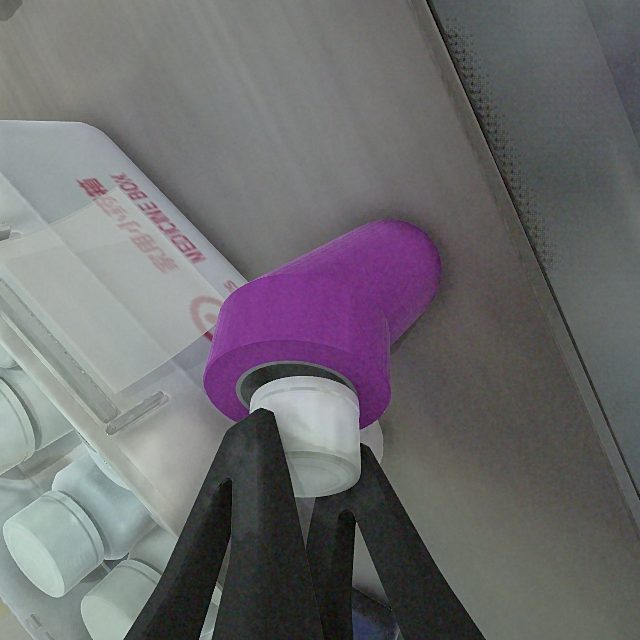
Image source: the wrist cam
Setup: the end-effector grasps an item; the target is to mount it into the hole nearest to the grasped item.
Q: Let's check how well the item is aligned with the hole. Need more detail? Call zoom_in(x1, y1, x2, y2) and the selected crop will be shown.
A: zoom_in(170, 310, 390, 530)
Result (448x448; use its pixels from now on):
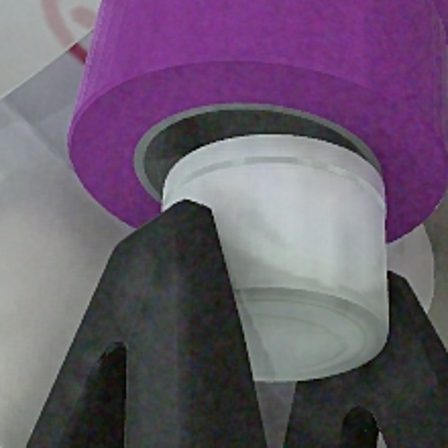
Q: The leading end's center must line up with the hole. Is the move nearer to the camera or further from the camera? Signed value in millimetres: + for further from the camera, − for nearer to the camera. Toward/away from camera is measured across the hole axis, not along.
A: -2
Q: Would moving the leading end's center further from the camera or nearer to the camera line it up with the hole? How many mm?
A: 2 mm nearer
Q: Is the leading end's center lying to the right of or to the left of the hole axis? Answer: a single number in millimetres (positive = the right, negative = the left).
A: +2
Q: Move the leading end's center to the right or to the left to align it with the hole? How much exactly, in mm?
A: 2 mm left
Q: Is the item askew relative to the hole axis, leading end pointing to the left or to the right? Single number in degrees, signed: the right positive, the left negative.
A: -3
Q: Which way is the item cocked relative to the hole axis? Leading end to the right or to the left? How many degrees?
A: 3° left
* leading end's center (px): (274, 195)
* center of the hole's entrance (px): (257, 175)
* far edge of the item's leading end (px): (268, 247)
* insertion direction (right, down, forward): [0.06, -0.77, 0.64]
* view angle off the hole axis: 59°
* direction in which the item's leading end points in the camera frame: [0.00, -0.77, 0.64]
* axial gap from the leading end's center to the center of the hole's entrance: 1 mm
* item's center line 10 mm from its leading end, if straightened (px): (267, 272)
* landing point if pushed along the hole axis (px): (275, 185)
